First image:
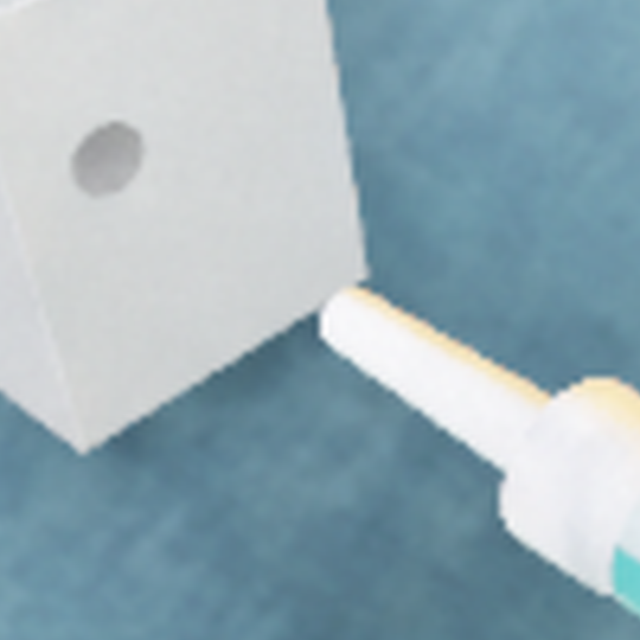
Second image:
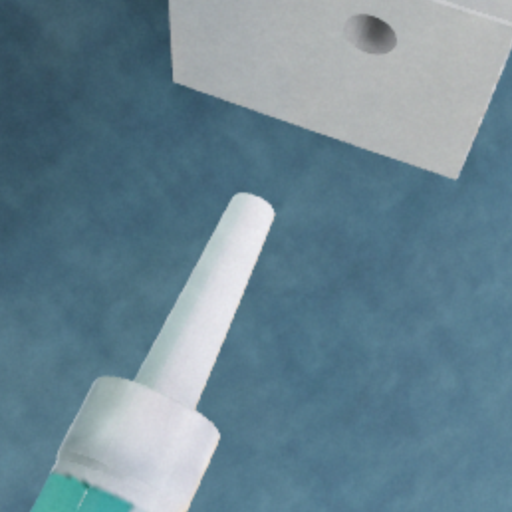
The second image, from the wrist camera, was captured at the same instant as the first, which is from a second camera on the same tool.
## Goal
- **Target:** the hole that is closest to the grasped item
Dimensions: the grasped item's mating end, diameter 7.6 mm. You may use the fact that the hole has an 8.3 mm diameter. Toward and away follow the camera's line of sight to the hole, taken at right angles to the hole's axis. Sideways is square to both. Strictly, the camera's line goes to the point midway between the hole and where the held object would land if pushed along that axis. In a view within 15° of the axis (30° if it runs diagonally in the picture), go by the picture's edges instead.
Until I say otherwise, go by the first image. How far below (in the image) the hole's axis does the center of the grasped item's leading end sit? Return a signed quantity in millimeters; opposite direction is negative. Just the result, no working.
1
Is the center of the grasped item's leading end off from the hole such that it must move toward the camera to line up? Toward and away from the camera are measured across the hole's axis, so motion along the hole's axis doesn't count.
Yes
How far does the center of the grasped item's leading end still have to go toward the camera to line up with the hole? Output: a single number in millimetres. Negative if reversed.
6
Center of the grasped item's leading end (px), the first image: (344, 315)
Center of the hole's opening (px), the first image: (108, 159)
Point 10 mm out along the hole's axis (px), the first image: (168, 196)
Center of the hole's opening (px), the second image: (369, 34)
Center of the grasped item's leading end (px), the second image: (253, 206)
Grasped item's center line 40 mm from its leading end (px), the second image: (121, 483)
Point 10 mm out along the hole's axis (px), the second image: (349, 84)
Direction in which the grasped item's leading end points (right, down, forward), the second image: [0.37, -0.69, 0.62]
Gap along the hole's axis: 32 mm
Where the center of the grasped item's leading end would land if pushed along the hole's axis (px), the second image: (332, 36)
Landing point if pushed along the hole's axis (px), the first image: (144, 190)
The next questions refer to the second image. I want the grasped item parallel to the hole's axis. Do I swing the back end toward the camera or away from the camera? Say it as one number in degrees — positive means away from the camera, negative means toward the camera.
0.8
